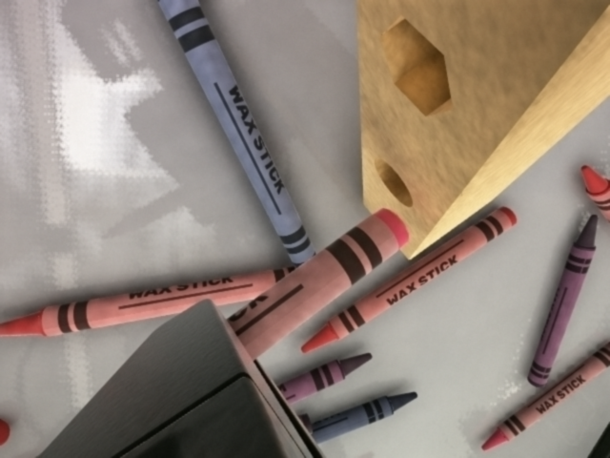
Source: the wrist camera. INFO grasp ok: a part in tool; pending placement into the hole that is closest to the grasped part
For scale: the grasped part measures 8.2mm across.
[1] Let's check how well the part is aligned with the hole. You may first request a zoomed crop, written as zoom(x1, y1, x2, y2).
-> zoom(230, 80, 500, 350)
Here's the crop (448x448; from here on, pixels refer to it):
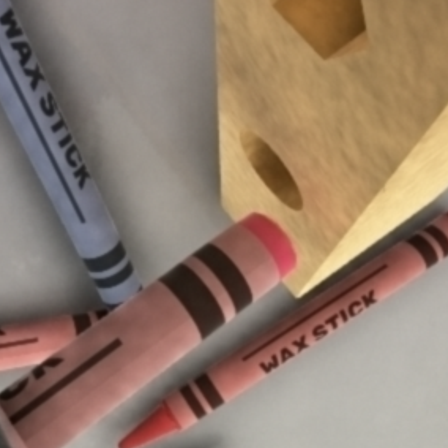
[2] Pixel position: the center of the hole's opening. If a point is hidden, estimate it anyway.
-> (270, 170)
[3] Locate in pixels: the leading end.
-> (274, 239)
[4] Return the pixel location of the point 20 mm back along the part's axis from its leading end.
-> (132, 344)
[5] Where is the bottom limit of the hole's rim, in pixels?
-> (300, 210)
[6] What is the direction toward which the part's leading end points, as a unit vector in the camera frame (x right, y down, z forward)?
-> [0.81, -0.56, 0.18]
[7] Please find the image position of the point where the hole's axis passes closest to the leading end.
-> (230, 199)
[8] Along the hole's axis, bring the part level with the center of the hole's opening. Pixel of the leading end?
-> (318, 207)
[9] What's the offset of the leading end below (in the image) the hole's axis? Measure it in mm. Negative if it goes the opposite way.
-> 6.9
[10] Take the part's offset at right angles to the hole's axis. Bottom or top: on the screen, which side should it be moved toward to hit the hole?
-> top
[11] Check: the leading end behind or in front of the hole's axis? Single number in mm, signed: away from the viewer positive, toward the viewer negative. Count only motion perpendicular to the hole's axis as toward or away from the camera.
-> -6.7
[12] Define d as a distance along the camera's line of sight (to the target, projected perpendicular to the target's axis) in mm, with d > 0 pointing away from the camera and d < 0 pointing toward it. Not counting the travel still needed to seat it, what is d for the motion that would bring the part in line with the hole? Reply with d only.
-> 6.7
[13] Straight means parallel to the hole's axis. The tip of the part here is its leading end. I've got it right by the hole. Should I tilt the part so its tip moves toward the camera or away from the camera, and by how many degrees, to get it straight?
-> Tip toward the camera, 11°
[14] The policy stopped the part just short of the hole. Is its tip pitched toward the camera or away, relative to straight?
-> Its tip is pitched away from the camera.
